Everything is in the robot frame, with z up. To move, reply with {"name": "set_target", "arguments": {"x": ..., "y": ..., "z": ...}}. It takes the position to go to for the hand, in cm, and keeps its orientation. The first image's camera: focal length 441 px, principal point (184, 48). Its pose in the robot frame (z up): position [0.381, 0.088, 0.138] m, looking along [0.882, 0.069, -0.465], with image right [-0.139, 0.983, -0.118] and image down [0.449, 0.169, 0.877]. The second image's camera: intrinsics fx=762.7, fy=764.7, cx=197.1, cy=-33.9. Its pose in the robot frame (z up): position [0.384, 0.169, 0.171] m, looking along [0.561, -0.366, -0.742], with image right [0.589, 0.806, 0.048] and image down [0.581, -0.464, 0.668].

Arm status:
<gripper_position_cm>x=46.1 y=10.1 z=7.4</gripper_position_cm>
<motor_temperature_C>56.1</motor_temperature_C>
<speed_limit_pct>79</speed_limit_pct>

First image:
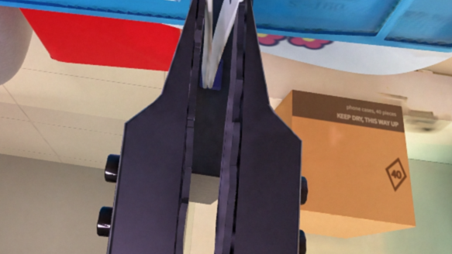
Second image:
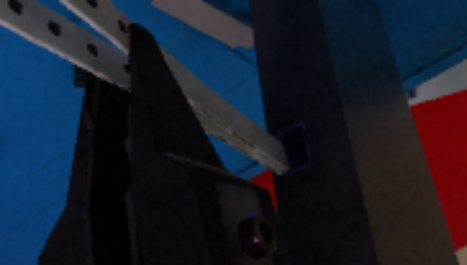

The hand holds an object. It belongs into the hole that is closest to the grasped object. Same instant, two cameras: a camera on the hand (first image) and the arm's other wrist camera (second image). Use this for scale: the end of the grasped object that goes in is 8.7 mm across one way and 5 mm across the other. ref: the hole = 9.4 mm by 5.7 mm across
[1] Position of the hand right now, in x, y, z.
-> x=46.1 y=10.1 z=7.4
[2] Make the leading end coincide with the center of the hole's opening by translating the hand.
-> {"name": "set_target", "arguments": {"x": 46.4, "y": 10.3, "z": 7.0}}
